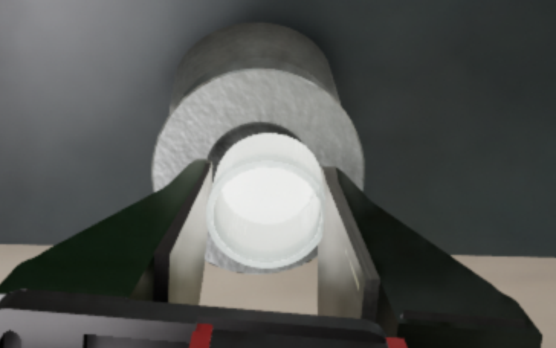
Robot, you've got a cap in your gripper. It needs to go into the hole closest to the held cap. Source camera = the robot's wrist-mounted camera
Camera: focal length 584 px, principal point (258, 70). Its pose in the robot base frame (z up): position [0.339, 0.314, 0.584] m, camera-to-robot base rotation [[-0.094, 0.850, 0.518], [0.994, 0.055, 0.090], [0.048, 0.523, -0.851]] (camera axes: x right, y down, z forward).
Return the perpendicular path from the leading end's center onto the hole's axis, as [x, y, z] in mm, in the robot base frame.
[-0.2, -3.0, -0.3]
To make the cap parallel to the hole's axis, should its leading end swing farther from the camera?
Yes
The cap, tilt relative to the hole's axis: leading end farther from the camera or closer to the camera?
Closer
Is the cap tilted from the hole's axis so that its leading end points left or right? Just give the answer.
Right
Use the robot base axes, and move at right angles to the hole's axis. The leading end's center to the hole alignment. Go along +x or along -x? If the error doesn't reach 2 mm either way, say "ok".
ok
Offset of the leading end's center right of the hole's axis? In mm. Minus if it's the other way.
3
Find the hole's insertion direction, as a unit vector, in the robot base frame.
[0.40, 0.07, -0.91]
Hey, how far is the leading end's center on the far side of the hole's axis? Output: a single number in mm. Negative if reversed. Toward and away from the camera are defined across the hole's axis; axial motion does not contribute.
1
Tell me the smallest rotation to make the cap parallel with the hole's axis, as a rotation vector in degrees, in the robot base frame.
[-1, -8, -1]
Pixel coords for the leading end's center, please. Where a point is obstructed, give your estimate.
(268, 179)
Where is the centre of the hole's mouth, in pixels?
(258, 174)
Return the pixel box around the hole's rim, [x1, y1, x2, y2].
[203, 122, 312, 225]
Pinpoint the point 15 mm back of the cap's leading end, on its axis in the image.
(267, 204)
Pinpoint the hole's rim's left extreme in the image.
(203, 177)
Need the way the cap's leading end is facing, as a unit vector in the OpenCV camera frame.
[0.03, -0.27, 0.96]
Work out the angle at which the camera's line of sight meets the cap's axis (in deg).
26
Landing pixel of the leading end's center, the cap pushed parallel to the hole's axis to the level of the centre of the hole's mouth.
(268, 175)
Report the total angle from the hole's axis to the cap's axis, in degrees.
9
